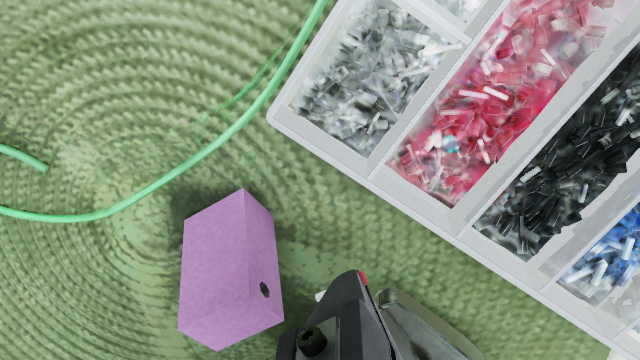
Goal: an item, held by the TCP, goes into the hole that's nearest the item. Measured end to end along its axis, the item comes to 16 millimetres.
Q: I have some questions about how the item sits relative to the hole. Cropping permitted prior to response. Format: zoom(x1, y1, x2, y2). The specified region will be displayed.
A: zoom(190, 170, 380, 360)
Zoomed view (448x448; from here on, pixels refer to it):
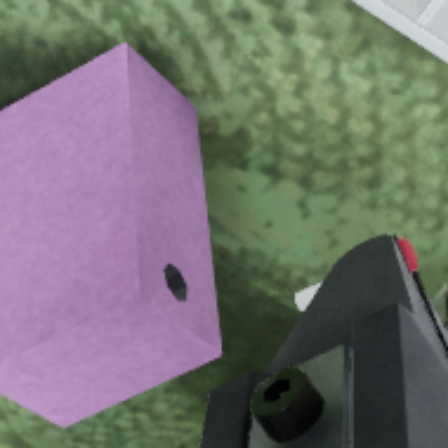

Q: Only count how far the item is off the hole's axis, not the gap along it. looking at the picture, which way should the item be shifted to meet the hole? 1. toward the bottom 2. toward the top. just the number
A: 2

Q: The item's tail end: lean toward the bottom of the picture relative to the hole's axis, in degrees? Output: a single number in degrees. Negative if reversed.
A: 0.2

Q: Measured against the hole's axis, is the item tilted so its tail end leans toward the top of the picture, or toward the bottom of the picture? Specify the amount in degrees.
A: Down, 0.2°

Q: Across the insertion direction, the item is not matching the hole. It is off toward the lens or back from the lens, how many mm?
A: Toward the lens, 10.3 mm.

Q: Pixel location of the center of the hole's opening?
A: [176, 282]

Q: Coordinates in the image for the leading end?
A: [298, 303]

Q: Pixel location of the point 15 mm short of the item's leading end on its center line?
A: [407, 253]

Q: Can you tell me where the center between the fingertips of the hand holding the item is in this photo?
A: [386, 245]

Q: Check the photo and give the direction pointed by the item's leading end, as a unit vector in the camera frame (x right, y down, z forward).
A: [-0.85, 0.45, 0.27]

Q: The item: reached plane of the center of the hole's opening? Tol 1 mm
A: No

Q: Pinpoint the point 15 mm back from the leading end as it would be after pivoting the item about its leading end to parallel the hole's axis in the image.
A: [407, 253]
